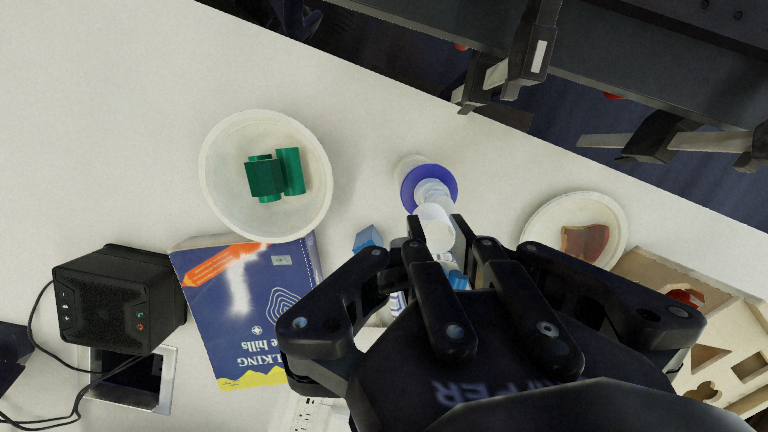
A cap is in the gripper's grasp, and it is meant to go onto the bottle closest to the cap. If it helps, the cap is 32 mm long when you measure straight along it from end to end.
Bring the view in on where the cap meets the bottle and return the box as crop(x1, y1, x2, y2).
crop(380, 170, 480, 270)
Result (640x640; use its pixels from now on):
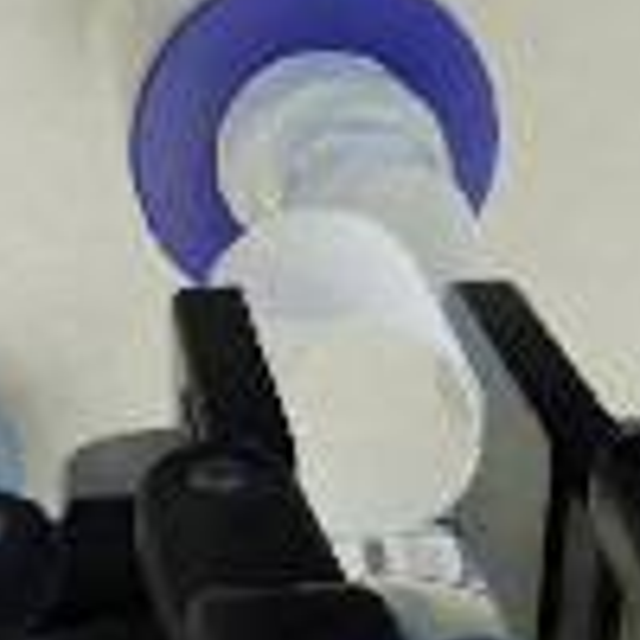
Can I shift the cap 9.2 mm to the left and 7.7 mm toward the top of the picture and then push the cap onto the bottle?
Not yet. That move goes the wrong way. Tilt the cap's rear end 4 degrees toward the top of the picture, pivoting on its leading end. Shift the cap 9.2 mm to the right and 7.7 mm toward the top of the picture. Then guide it straight on.
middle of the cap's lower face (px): x=312, y=315
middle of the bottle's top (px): x=397, y=242
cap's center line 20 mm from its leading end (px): x=347, y=389
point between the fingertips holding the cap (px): x=335, y=365
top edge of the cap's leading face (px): x=318, y=207
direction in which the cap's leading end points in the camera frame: [-0.02, -0.35, 0.94]
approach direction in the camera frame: [0.00, -0.28, 0.96]
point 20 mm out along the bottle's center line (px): x=441, y=294
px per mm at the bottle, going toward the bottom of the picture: 8.9
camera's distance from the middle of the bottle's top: 18.9 cm
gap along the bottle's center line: 2.0 mm
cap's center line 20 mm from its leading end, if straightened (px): x=345, y=376
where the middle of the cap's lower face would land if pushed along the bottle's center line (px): x=309, y=310
